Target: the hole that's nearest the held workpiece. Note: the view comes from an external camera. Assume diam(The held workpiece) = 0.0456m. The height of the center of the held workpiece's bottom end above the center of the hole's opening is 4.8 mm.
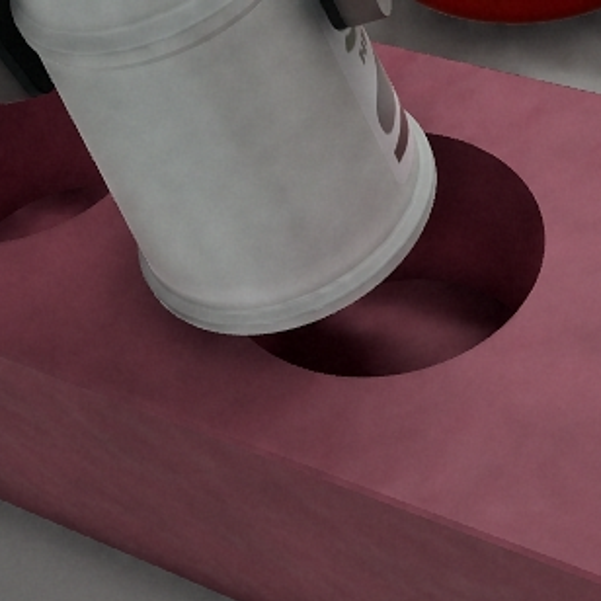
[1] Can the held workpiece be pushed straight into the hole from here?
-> Not yet. Tilt the held workpiece's tail end 10 deg right, pivoting on its leading end. Move the held workpiece 12.1 mm right and 6.1 mm towards the camera. Then slide it straight in.
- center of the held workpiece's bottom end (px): (287, 211)
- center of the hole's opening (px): (379, 245)
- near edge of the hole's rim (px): (410, 372)
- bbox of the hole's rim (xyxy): [217, 131, 544, 376]
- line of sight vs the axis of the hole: 43 deg
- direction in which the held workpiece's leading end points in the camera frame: [0.31, 0.58, 0.75]
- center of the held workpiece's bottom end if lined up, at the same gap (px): (374, 222)
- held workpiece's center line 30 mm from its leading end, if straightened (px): (246, 51)
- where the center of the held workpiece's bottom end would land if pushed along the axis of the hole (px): (292, 233)
